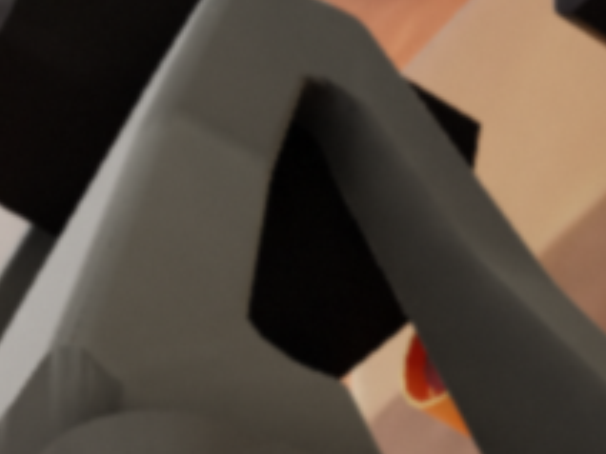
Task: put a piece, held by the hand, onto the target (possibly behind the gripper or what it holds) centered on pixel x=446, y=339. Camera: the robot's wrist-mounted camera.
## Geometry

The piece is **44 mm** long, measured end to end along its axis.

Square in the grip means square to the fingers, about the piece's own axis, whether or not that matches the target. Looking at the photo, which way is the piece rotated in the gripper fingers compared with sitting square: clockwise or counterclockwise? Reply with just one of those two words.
clockwise
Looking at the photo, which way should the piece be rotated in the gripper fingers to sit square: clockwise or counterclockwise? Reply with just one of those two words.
counterclockwise
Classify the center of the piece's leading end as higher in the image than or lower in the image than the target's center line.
higher
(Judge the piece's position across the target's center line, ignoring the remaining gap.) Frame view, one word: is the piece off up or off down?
up
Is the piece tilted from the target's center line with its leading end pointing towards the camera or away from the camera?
towards
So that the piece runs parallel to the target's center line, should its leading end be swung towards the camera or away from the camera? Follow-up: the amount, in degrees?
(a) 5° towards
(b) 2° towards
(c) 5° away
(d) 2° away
c
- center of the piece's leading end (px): (400, 253)
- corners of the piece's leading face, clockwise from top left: (353, 227), (483, 110), (456, 284), (317, 398)
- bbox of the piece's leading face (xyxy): [317, 110, 483, 398]
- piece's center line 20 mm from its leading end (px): (210, 142)
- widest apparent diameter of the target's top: 147 px
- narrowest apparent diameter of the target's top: 69 px
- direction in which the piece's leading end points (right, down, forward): [0.83, 0.50, 0.23]
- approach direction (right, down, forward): [0.81, 0.50, 0.31]
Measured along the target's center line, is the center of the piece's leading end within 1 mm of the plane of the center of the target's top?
no
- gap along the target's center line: 8.0 mm
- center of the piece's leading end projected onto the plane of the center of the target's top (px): (471, 295)
